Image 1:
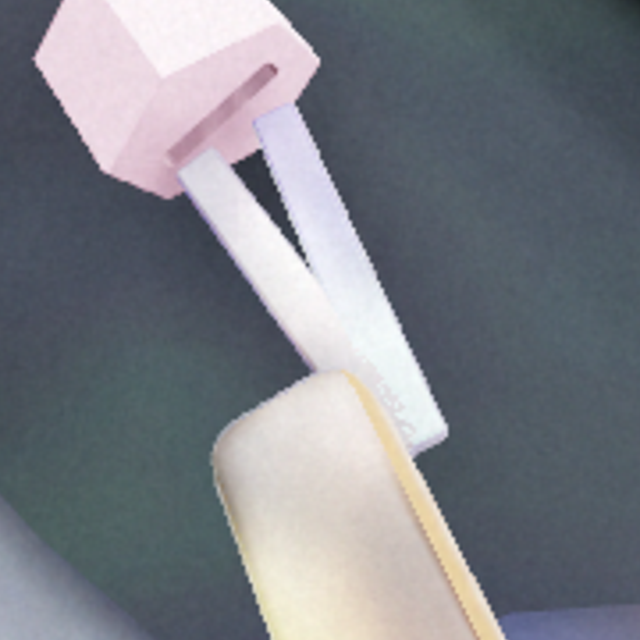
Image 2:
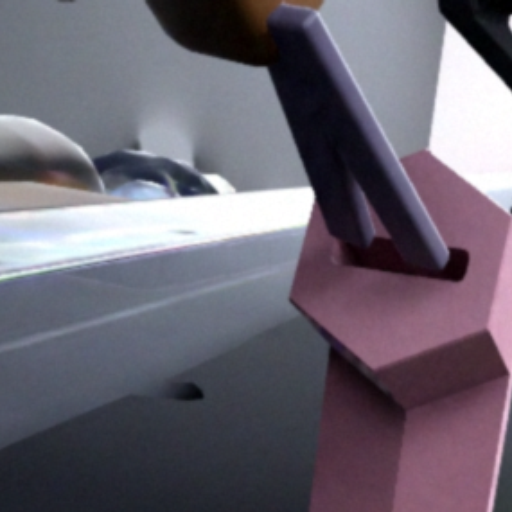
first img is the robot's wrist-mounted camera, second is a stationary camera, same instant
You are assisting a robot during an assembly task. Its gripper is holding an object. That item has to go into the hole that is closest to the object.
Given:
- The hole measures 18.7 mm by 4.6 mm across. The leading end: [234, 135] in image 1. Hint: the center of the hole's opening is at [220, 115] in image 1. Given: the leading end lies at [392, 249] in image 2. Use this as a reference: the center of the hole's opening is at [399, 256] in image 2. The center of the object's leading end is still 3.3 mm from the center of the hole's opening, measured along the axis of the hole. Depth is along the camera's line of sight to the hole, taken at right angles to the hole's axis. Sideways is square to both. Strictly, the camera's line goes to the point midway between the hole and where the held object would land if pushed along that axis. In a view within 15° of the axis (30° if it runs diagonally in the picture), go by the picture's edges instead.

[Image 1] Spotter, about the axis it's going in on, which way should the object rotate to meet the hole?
Counterclockwise
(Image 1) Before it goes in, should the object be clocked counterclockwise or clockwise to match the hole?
counterclockwise
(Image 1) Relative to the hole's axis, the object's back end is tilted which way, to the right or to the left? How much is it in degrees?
Left, 8 deg
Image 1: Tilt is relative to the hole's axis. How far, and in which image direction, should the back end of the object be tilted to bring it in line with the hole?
8° to the right
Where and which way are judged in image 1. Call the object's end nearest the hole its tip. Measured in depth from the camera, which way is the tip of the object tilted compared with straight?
Away from the camera
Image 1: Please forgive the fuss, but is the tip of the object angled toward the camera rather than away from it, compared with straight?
No
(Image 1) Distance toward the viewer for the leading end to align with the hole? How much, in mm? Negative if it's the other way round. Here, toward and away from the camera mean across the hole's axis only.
0
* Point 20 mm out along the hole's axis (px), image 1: [312, 238]
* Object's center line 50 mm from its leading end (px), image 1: [439, 551]
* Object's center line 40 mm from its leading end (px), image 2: [271, 23]
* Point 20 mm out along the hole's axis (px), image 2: [360, 191]
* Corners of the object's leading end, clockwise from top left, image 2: [343, 225], [453, 256], [443, 275], [332, 243]
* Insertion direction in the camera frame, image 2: [0.15, 0.24, 0.96]
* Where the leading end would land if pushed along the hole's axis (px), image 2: [397, 259]
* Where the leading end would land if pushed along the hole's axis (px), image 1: [220, 116]
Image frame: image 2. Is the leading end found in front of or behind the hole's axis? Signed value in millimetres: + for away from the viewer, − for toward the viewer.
0
